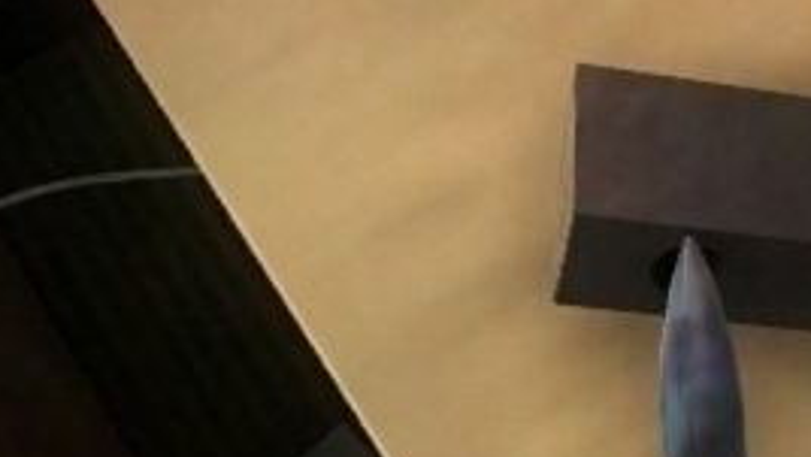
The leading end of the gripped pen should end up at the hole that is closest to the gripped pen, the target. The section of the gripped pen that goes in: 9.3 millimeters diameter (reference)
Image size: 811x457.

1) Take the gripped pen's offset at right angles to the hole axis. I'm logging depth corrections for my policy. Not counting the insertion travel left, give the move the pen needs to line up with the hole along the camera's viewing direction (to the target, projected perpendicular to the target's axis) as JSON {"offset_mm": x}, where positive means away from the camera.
{"offset_mm": 7.0}
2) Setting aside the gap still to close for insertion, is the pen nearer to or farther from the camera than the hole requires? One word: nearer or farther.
nearer
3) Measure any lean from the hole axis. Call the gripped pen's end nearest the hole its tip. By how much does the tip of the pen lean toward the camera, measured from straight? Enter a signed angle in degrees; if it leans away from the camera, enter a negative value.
14°
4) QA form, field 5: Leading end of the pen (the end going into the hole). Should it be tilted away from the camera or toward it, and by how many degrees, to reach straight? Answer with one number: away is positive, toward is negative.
14°
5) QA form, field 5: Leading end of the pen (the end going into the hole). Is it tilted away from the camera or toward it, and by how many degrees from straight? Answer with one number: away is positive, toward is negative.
-14°
